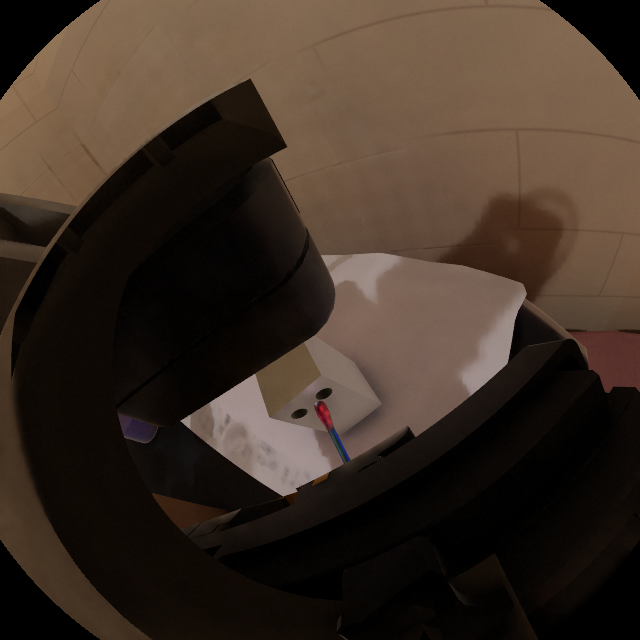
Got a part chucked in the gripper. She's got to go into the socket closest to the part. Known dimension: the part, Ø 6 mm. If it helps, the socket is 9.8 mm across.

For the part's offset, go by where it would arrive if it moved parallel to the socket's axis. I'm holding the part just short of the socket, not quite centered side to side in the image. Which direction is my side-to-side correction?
Rightward.
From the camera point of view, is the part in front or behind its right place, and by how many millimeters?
In front, 2.6 mm
